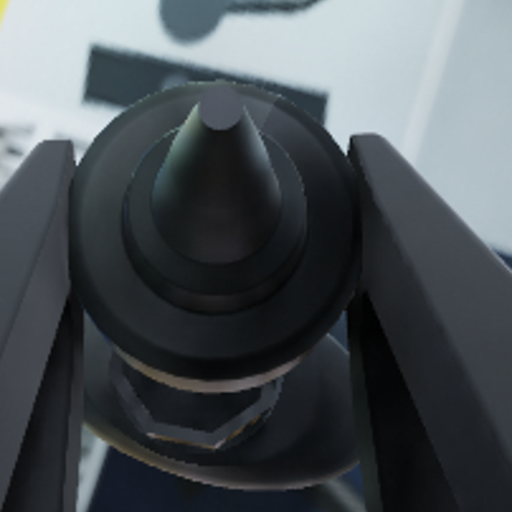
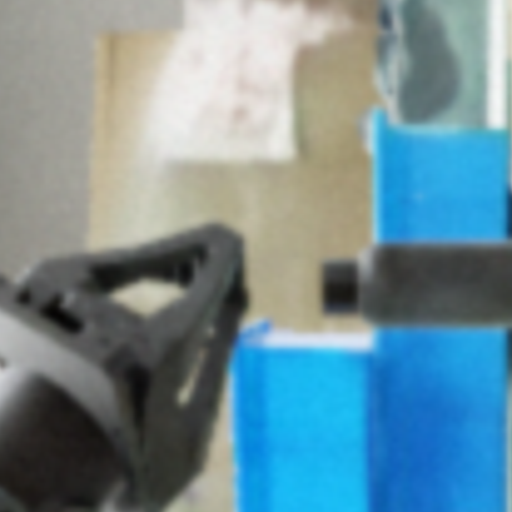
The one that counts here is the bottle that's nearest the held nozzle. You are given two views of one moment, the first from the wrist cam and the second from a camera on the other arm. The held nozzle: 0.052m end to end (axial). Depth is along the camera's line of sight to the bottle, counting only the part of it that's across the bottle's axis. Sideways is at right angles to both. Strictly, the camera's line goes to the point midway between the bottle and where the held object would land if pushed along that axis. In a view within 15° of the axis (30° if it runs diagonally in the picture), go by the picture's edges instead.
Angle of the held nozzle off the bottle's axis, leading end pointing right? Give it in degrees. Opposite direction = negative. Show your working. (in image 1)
Leading end at (214, 256)
50 mm back along its center line: (220, 117)
If it were straight, that would be at (210, 109)
The difference has a component of 10.2 px right
At about 16.93 px/mm, that's 10.2 / 16.93 = 0.6 mm
Its tail end leans asin(0.6 / 50) = 1° that way, so its leading end points left
So: -1
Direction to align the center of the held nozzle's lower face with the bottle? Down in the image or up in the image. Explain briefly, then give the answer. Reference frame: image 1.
Leading end at (214, 256), bottle at (196, 356)
Gap along the axis ≈ 30.2 mm
Pushed straight on, it lands at (215, 300)
Its miss has a component of 55.6 px up in the image
Scale that way ≈ 8.51 px/mm
Offset = 55.6 / 8.51 = 6.5 mm
So: down
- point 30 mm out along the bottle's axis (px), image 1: (190, 324)
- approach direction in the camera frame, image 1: [-0.04, 0.17, 0.98]
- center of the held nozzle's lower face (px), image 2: (243, 270)
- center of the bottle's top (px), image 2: (321, 287)
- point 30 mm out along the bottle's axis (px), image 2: (243, 287)
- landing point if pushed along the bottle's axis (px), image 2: (321, 269)
